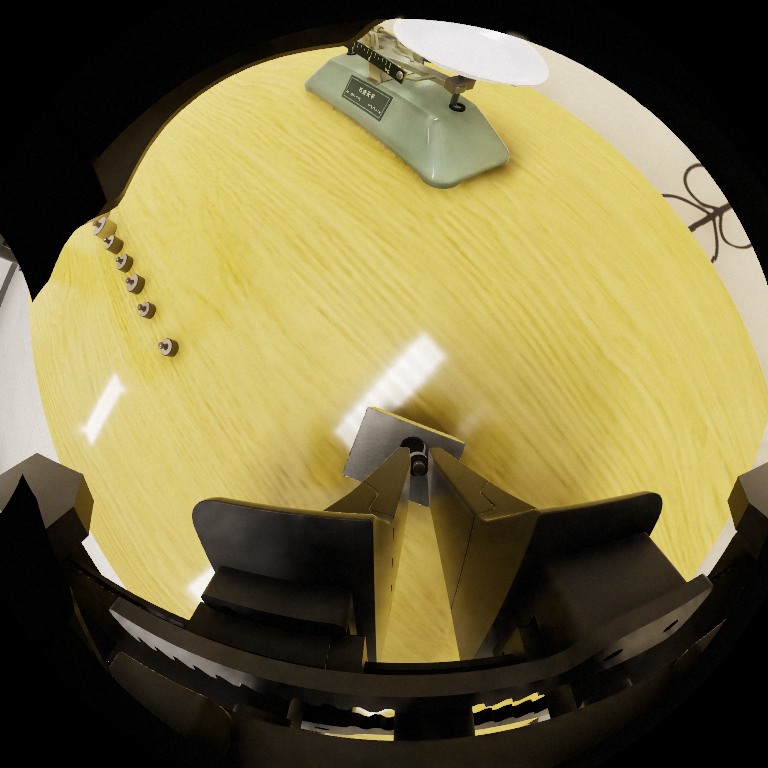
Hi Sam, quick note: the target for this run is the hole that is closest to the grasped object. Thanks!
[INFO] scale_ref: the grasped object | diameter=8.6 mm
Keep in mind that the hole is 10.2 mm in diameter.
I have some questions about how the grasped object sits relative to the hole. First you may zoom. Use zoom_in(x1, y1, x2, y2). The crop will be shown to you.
zoom_in(350, 430, 450, 530)
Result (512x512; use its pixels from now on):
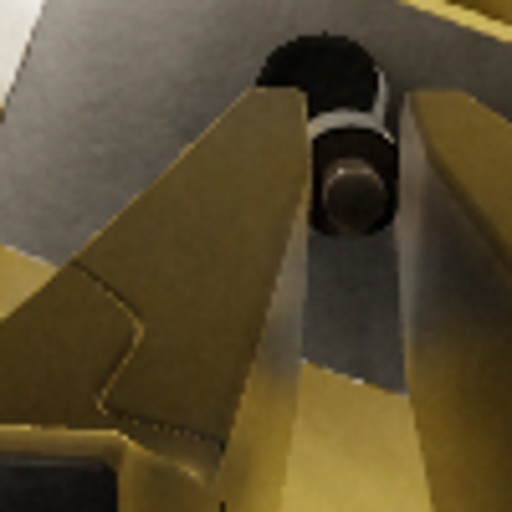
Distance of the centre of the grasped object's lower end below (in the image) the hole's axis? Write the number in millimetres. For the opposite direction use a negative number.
5.0
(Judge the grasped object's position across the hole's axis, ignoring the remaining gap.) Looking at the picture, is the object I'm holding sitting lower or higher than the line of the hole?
lower
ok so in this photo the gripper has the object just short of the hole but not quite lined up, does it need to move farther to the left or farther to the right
farther to the left
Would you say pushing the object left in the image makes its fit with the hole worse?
No
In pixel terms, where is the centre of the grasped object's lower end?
(343, 164)
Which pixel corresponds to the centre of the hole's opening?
(320, 98)
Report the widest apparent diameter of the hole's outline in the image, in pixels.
133 px
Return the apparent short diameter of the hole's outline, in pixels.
129 px
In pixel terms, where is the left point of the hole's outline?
(254, 98)
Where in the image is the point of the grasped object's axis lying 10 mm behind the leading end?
(352, 191)
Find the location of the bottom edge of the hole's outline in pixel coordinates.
(319, 163)
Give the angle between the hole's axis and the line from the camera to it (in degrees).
8°
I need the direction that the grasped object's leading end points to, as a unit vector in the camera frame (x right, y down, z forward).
[0.04, 0.06, 1.00]
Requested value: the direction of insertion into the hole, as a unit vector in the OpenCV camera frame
[0.06, 0.08, 1.00]
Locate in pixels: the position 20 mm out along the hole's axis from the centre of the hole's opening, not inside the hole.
(329, 141)
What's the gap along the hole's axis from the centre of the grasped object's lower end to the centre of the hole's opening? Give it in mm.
Unclear from nearly end-on: roughly 0 to 6 mm. A side view would settle it.
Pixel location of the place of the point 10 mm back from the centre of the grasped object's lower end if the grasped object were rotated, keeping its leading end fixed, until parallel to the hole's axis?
(349, 189)
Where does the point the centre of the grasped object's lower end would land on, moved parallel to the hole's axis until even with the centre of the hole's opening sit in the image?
(342, 161)
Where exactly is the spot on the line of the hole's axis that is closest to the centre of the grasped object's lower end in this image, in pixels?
(320, 100)
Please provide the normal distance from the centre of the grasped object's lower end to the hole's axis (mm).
5.3 mm
